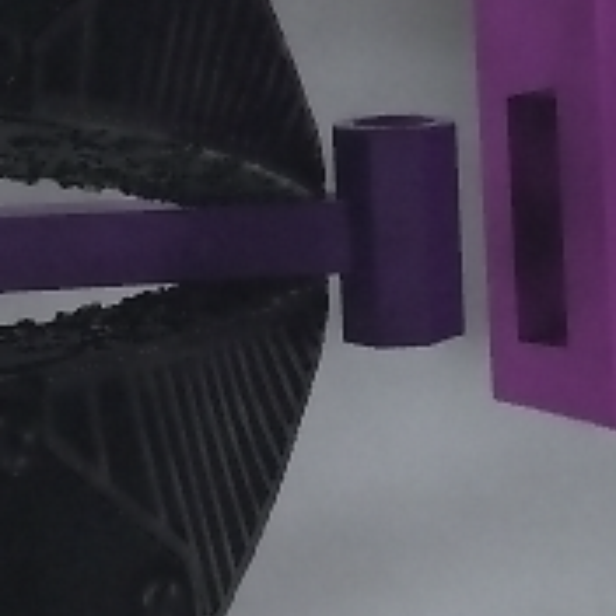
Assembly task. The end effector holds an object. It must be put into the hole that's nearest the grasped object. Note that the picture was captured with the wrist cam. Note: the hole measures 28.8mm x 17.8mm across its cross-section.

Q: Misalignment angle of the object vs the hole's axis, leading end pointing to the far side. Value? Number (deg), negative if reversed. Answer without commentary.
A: -14
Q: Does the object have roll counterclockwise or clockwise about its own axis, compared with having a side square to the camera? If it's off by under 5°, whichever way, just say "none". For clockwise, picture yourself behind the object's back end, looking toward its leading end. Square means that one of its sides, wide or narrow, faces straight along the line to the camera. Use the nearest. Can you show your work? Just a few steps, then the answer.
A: Across its leading end, its midline runs from (455, 119) to (464, 330)
Square to the camera, that would run from (454, 118) to (464, 333)
So it's rolled about 10° clockwise
So: clockwise
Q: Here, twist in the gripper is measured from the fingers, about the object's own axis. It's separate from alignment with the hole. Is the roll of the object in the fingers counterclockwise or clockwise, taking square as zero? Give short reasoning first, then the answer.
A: Across its leading end, its midline runs from (455, 119) to (464, 330)
Square in the fingers, that would run from (454, 118) to (464, 333)
So it's rolled about 11° clockwise
So: clockwise
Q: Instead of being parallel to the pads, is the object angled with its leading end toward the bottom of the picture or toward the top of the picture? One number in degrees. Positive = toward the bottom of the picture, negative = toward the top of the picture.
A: 0
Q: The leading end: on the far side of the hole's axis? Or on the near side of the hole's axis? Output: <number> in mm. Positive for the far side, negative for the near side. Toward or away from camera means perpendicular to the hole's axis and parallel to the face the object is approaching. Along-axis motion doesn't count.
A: 1.1
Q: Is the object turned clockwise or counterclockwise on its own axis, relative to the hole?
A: clockwise
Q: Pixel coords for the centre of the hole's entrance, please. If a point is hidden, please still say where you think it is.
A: (536, 218)
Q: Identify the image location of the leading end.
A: (459, 225)
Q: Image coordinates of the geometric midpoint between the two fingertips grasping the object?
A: (271, 240)
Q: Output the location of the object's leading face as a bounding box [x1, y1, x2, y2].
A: [453, 114, 465, 339]
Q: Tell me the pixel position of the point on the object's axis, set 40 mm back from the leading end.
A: (72, 245)
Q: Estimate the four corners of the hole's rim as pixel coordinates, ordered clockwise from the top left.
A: (506, 97), (555, 85), (568, 348), (518, 341)
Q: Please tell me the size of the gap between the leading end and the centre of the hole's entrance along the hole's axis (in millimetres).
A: 8.5 mm
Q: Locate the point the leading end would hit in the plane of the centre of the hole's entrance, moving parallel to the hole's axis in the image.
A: (533, 222)
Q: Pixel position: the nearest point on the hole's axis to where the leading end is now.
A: (462, 222)
